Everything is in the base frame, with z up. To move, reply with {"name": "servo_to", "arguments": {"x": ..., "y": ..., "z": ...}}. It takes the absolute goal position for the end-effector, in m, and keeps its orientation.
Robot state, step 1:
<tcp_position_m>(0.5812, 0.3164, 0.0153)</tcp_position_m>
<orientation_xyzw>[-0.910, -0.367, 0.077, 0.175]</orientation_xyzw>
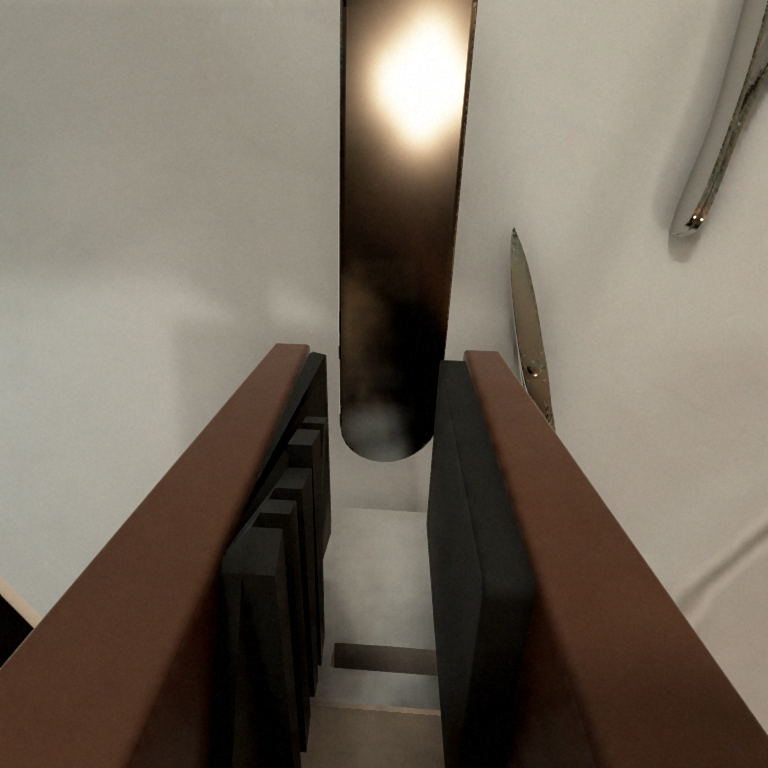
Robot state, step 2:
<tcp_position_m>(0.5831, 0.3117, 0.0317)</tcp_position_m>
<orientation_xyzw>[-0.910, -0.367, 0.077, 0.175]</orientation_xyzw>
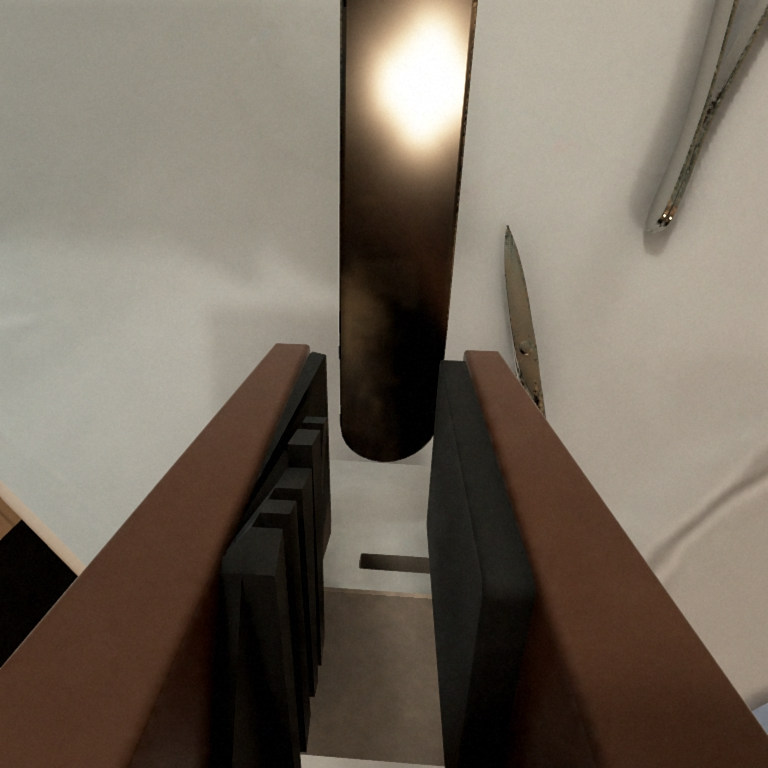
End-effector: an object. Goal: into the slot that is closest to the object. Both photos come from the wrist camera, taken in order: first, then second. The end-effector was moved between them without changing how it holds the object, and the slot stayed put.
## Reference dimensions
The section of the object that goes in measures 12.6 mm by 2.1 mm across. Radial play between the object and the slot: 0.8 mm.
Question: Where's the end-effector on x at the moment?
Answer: 0.5831

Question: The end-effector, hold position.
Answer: {"name": "servo_to", "arguments": {"x": 0.5831, "y": 0.3117, "z": 0.0317}}
